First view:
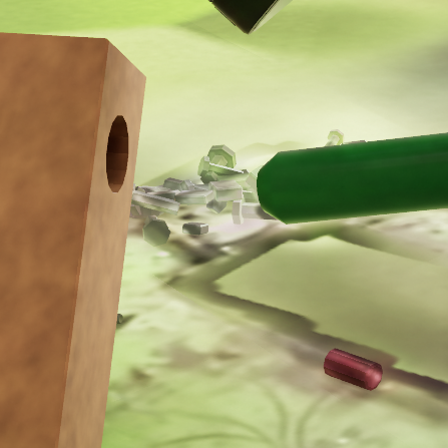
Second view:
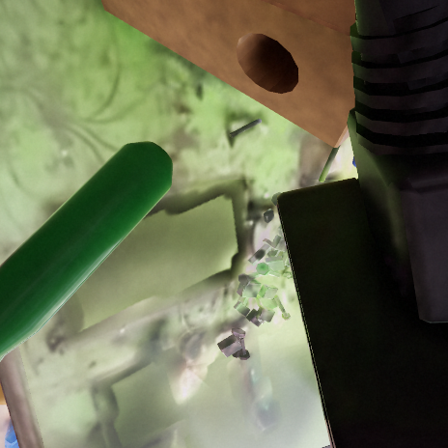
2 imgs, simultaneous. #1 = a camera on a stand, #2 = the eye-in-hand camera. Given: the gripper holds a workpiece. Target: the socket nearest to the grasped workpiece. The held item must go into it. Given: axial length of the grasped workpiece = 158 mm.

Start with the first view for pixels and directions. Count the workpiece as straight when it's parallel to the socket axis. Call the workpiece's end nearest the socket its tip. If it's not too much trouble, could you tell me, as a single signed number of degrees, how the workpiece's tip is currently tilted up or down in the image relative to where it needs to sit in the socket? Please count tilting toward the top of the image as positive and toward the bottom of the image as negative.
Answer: -10°

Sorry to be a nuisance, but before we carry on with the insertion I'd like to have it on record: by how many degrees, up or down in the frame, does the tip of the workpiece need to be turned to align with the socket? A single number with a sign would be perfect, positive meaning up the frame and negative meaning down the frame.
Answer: +10°

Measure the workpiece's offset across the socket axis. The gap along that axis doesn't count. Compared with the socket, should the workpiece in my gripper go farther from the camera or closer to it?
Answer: It should go closer to the camera.

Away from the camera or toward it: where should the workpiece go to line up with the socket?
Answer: Toward it

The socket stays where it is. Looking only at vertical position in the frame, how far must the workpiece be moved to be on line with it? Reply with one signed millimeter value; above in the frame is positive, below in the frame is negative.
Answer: +5.8 mm

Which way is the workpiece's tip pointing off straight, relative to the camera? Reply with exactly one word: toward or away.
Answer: away
